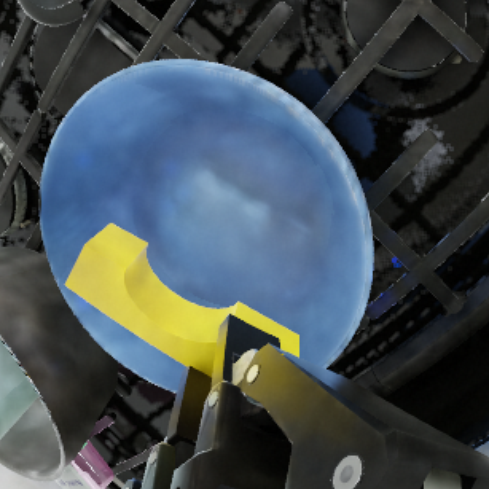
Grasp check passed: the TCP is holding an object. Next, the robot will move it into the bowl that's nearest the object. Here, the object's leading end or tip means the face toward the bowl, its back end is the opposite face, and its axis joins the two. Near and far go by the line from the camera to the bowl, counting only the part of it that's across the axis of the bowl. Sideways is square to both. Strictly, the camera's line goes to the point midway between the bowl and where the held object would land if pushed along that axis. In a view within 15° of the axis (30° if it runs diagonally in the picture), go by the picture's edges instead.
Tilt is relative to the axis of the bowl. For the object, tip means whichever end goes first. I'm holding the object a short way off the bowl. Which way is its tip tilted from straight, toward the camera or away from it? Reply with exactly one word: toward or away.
away
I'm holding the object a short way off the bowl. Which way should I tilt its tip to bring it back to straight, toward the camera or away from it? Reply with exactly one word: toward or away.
toward
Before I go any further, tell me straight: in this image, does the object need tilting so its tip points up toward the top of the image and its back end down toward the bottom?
No
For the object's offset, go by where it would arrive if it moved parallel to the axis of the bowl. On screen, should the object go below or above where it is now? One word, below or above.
above
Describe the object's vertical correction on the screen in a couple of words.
Move it up
